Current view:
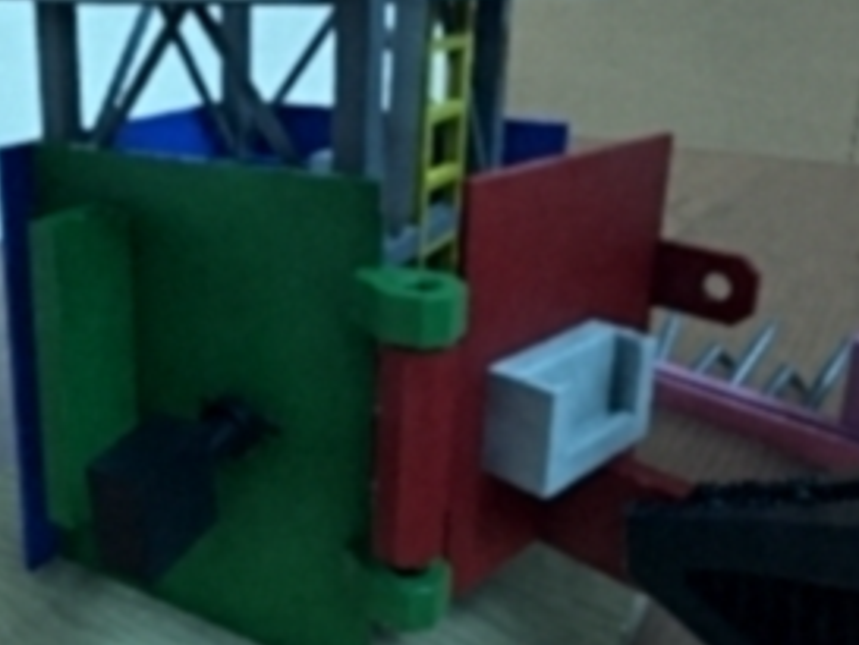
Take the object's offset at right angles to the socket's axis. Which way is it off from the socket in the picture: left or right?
Left
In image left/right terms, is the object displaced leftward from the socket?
Yes
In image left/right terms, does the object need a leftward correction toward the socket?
No
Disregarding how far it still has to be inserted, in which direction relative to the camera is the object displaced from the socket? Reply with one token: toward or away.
away
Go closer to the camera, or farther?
Closer.
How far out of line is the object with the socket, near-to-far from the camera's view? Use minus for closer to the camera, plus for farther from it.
+3 mm
